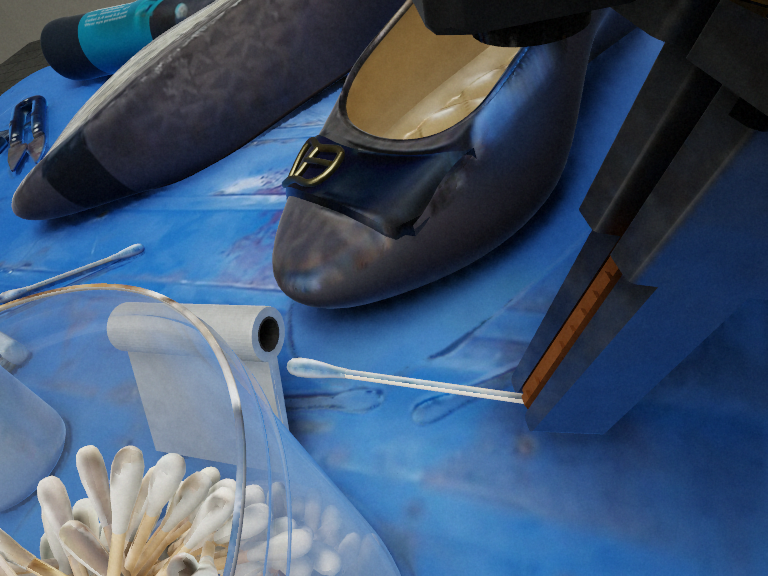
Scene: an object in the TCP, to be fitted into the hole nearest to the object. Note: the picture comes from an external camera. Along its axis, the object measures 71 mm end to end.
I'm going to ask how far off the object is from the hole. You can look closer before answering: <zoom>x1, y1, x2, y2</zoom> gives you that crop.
<zoom>250, 260, 430, 440</zoom>
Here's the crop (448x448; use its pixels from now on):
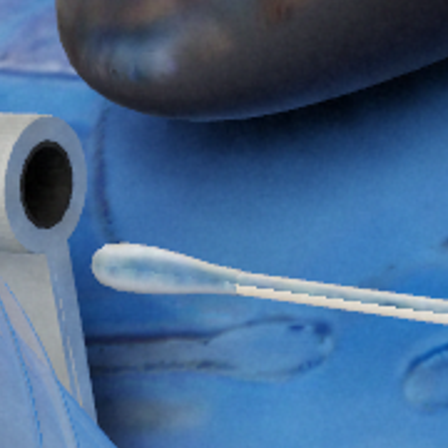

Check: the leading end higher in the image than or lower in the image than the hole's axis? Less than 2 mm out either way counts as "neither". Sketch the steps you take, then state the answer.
Leading end at (94, 262), hole at (47, 184)
Gap along the axis ≈ 2.6 mm
Pushed straight in, it lands at (72, 260)
Its miss has a component of 74.5 px toward the bottom of the picture
Scale that way ≈ 10.58 px/mm
Offset = 74.5 / 10.58 = 7.0 mm
Answer: lower

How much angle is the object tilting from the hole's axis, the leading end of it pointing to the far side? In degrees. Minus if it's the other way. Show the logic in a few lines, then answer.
If it were straight, the object would be seen about 56° from end-on
It's seen about 64° from end-on
Its tail end leans 64 - 56 = 8° to the far side, so its leading end points to the near side
Answer: -8

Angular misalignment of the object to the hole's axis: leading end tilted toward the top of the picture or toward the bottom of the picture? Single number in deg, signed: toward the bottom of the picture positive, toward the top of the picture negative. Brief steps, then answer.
Leading end at (94, 262)
30 mm back along its center line: (396, 304)
If it were straight, that would be at (385, 286)
The difference has a component of 19.2 px toward the bottom of the picture
At about 11.51 px/mm, that's 19.2 / 11.51 = 1.7 mm
Its tail end leans asin(1.7 / 30) = 3° that way, so its leading end points toward the top of the picture
Answer: -3

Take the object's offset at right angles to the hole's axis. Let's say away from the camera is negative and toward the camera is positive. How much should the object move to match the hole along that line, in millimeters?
+5.2 mm

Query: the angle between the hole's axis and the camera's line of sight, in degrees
54°

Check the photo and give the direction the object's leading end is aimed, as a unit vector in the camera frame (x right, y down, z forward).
[-0.95, -0.08, 0.30]
